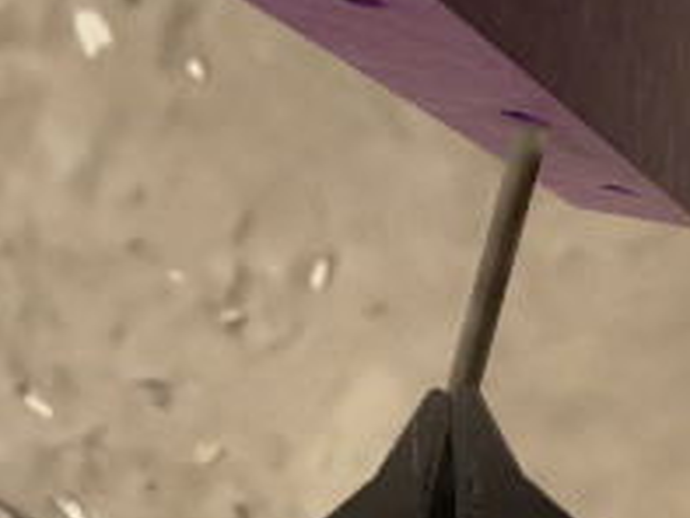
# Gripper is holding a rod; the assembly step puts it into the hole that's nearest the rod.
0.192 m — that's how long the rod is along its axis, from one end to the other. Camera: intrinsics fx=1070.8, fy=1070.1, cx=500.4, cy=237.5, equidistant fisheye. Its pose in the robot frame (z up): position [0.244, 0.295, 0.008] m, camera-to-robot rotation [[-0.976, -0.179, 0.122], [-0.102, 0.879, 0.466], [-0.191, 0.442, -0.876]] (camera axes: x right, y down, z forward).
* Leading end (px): (533, 130)
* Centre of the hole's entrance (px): (521, 116)
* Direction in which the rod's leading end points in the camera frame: [0.26, -0.96, -0.05]
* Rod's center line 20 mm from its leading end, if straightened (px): (499, 266)
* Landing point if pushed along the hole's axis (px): (534, 123)
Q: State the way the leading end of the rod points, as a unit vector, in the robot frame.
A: [-0.09, -0.90, -0.43]
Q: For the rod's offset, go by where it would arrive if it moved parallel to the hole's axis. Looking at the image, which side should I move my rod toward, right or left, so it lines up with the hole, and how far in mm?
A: Left, 2 mm
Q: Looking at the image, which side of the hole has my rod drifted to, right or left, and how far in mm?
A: Right, 2 mm
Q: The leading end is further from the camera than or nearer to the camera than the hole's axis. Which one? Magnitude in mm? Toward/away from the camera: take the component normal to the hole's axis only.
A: Can't tell exactly from this view: probably between 6 mm nearer and 4 mm further. I'd look again from closer, or from another side.
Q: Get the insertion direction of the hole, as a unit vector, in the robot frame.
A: [-0.05, -0.83, -0.56]
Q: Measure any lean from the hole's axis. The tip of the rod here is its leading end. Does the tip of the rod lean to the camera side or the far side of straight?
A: It leans to the camera side, by 9°.
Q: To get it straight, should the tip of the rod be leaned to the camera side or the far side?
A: Lean it 9° to the far side.
